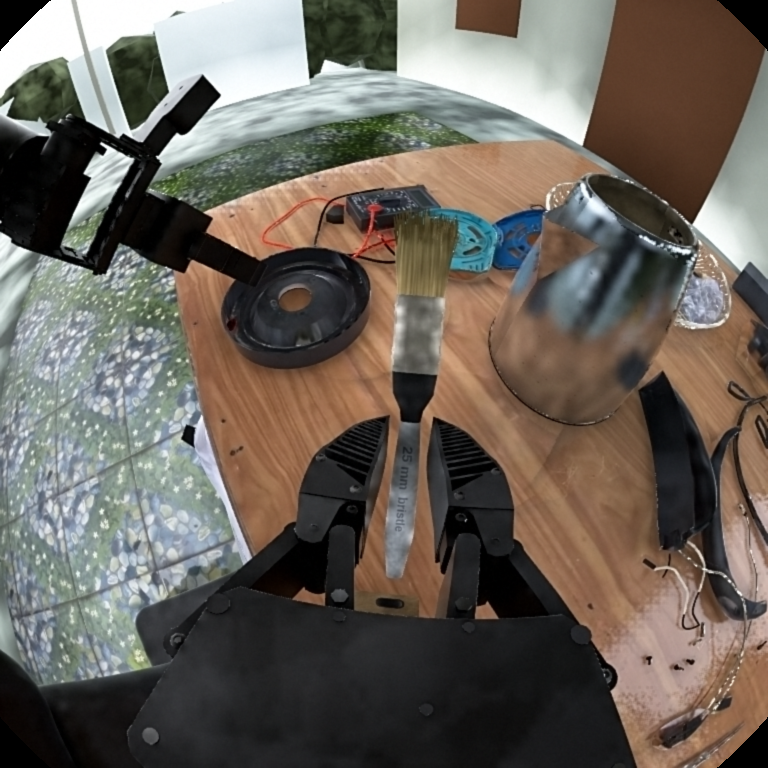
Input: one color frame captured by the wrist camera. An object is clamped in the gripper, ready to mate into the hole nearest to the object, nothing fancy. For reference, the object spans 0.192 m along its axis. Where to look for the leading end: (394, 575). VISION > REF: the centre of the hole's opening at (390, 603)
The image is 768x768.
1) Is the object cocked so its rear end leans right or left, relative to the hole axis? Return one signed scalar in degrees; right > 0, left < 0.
-0.2
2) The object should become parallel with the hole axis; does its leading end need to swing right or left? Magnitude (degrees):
0.2° left
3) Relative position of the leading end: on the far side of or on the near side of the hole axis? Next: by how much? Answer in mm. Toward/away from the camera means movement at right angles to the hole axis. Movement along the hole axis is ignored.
0 mm
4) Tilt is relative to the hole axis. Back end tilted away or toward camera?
toward
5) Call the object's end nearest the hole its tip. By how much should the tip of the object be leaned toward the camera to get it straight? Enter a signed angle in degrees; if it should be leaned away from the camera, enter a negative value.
11.7°
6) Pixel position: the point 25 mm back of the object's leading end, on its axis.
(398, 541)
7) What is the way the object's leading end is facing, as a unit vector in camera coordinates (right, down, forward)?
[-0.07, 0.98, 0.19]
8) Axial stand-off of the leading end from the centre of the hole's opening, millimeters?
20 mm
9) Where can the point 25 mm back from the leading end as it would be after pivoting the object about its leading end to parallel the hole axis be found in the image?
(398, 537)
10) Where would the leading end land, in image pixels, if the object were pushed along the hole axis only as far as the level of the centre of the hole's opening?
(390, 602)
